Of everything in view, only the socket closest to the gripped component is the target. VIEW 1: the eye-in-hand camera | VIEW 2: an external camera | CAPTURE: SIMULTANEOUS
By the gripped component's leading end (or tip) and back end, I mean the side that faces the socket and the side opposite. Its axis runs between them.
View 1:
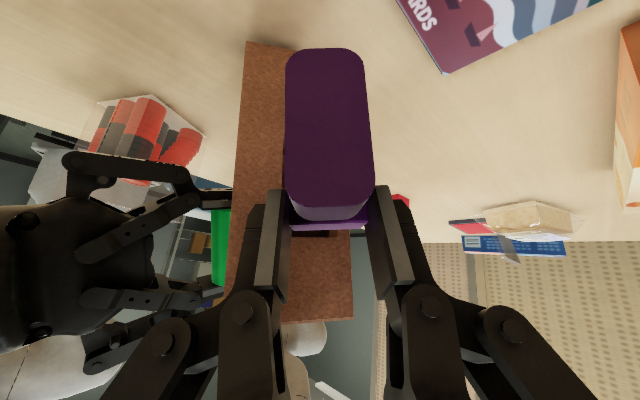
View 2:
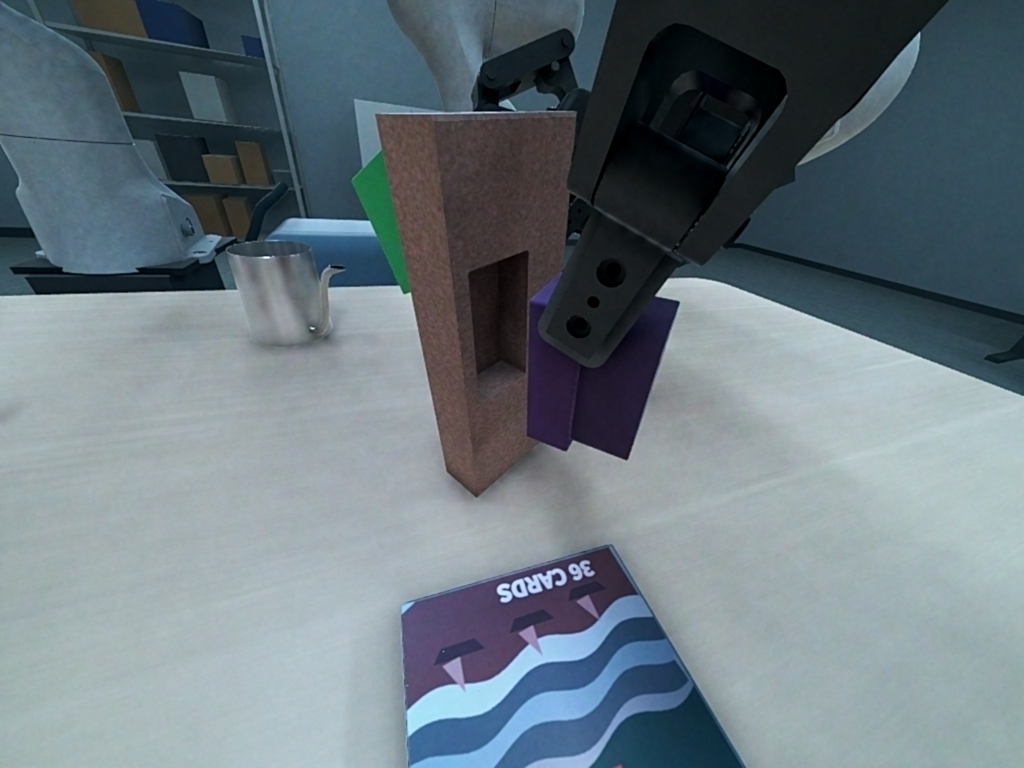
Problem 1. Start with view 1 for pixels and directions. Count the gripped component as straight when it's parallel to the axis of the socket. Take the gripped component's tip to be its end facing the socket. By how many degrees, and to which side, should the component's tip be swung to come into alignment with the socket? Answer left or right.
13.9 degrees, left
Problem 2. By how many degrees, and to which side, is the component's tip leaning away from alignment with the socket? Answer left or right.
13.9 degrees, right
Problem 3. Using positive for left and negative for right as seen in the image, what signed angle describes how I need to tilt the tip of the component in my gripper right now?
13.9°
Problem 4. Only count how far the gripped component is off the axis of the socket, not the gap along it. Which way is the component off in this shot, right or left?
It's off to the right.
